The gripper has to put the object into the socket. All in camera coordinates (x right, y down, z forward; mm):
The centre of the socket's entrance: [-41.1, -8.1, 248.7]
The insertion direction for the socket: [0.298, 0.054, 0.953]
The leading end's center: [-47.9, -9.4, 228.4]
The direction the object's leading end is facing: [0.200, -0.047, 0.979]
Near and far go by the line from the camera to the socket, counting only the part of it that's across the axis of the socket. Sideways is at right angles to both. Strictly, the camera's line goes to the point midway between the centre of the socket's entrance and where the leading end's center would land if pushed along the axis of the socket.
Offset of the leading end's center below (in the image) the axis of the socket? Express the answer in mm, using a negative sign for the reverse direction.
0.0
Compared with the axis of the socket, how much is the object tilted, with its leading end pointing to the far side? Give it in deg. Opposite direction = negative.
7
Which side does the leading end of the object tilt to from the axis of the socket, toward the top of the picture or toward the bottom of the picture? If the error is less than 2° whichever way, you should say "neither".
up
